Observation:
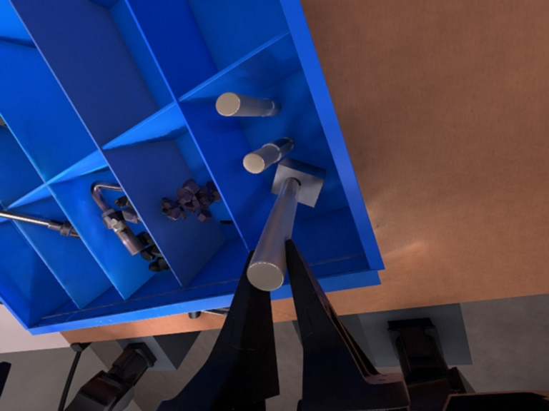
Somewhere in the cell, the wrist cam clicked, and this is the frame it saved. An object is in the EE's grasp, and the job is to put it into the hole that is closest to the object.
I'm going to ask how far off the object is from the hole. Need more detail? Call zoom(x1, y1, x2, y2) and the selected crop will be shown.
zoom(240, 150, 340, 250)
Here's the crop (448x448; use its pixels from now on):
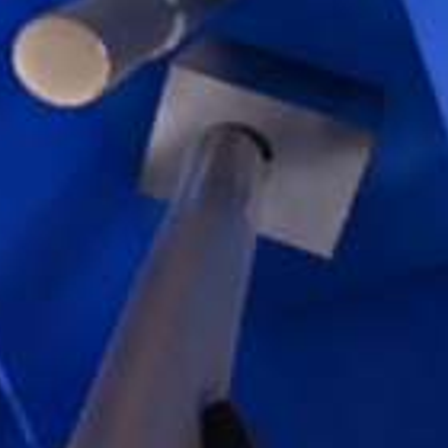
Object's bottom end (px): (225, 161)
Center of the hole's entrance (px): (234, 159)
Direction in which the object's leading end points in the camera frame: [0.15, -0.40, 0.91]
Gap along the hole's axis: 16 mm
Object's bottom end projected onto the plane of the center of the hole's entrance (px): (236, 143)
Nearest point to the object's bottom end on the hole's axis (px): (222, 178)
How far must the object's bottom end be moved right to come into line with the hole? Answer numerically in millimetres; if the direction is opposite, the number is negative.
-1
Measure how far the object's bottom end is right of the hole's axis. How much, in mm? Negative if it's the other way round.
1
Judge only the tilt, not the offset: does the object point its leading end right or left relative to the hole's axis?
Left
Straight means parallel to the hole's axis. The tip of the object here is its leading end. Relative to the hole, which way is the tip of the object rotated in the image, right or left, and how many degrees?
Left, 5.3 degrees
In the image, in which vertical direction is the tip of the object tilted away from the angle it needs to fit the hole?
Up
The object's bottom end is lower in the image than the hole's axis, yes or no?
No
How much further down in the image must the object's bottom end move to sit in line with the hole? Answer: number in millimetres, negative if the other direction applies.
4
